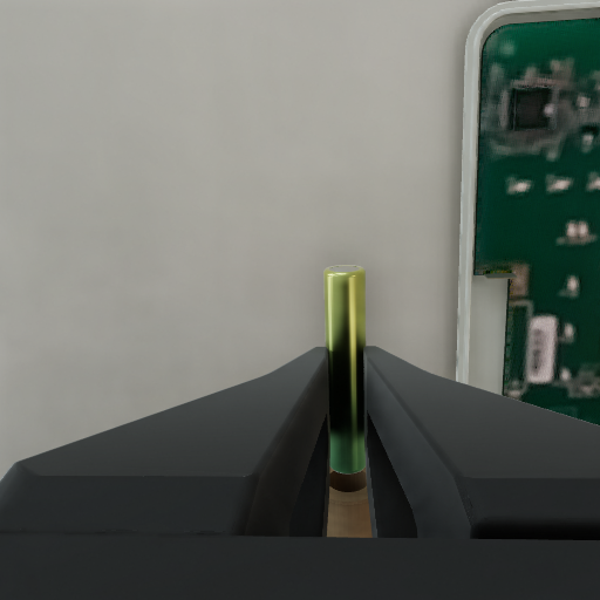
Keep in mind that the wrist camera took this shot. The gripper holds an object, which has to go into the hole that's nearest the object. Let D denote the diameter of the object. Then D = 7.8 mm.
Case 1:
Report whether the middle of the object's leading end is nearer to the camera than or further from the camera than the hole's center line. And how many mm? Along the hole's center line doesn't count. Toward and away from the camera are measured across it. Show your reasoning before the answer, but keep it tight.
Leading end at (347, 468), hole at (348, 479)
Gap along the axis ≈ 6.2 mm
Pushed straight in, it lands at (348, 494)
Its miss has a component of 14.8 px nearer to the camera
Scale that way ≈ 2.86 px/mm
Offset = 14.8 / 2.86 = 5.2 mm
So: Nearer, 5.2 mm

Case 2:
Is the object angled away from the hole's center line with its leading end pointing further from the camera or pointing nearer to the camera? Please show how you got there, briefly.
Leading end at (347, 468)
30 mm back along its center line: (345, 327)
If it were straight, that would be at (343, 329)
The difference has a component of 1.7 px further from the camera
At about 1.79 px/mm, that's 1.7 / 1.79 = 0.9 mm
Its tail end leans asin(0.9 / 30) = 2° that way, so its leading end points nearer to the camera
So: Nearer

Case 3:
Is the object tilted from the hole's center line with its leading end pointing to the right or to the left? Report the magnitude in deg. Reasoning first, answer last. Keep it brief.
Leading end at (347, 468)
30 mm back along its center line: (345, 327)
If it were straight, that would be at (343, 329)
The difference has a component of 2.2 px to the right
At about 5.3 px/mm, that's 2.2 / 5.3 = 0.4 mm
Its tail end leans asin(0.4 / 30) = 1° that way, so its leading end points to the left
So: Left, 1°

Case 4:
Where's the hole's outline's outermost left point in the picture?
(327, 479)

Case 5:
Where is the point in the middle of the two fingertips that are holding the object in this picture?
(346, 376)

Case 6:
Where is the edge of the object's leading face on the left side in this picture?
(328, 468)

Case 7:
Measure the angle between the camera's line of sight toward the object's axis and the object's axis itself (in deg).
59°

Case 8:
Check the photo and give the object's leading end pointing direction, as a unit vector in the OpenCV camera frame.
[0.04, 0.97, 0.26]
